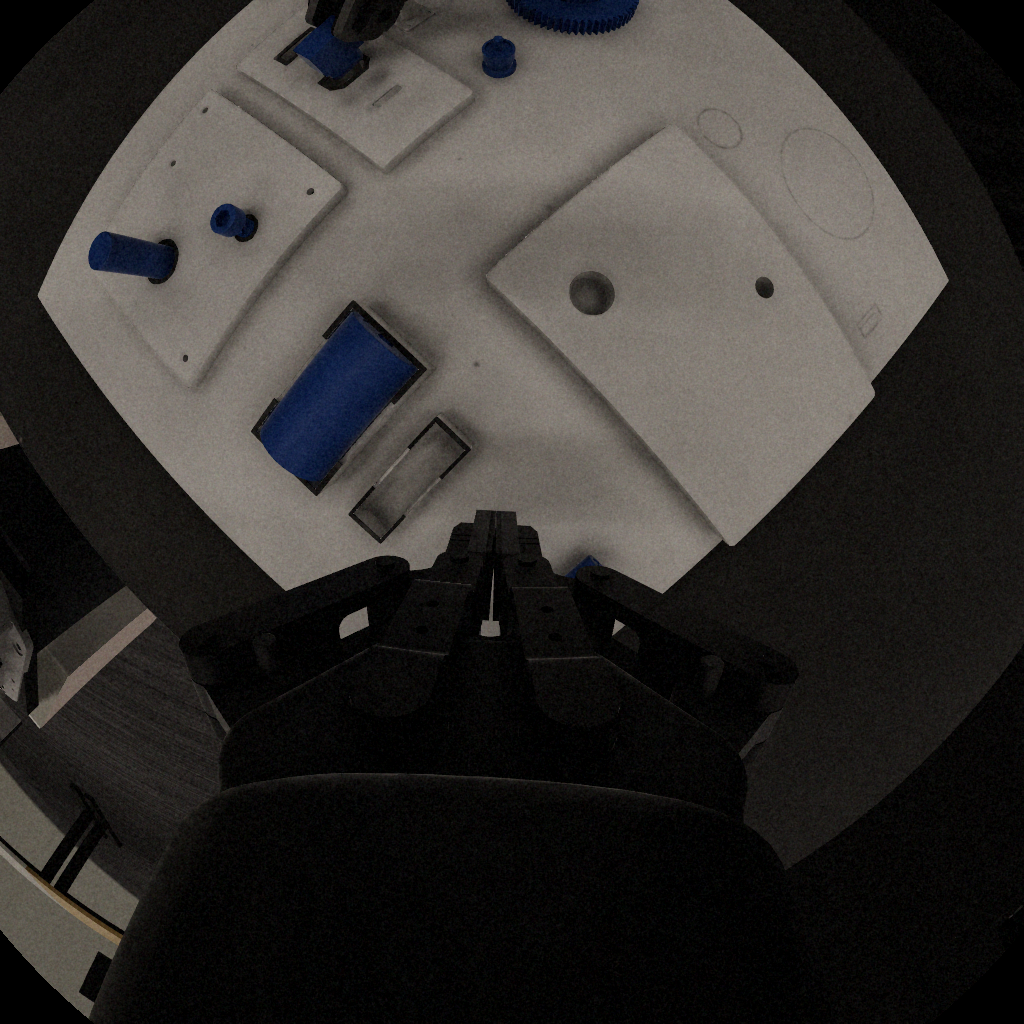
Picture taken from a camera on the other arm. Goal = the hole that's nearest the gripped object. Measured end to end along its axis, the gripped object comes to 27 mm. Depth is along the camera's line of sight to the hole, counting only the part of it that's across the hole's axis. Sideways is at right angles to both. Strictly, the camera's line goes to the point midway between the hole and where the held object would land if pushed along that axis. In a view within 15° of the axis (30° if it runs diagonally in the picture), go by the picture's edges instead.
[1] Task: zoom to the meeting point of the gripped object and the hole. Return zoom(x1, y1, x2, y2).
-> zoom(290, 0, 400, 110)
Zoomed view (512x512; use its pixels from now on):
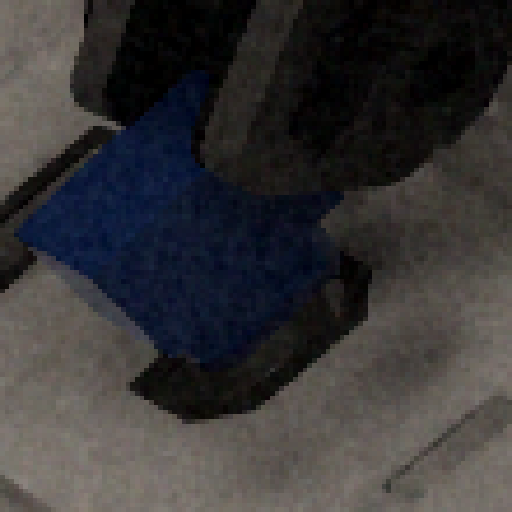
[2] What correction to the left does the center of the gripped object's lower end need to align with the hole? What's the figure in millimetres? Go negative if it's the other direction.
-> 1.6
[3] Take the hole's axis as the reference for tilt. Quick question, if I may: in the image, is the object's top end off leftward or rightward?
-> It is off 6.5° leftward.
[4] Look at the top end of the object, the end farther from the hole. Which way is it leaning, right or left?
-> Left
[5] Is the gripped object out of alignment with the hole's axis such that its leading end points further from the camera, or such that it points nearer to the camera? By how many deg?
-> 1.4 degrees further
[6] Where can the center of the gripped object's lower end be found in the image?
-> [263, 303]
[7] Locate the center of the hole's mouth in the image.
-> [261, 335]
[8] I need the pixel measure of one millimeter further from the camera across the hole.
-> 6.7
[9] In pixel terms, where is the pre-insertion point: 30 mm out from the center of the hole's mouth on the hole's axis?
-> [156, 161]
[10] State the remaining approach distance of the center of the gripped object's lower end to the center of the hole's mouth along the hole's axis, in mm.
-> 4.0 mm
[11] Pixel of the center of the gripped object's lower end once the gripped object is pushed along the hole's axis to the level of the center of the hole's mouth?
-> [276, 325]
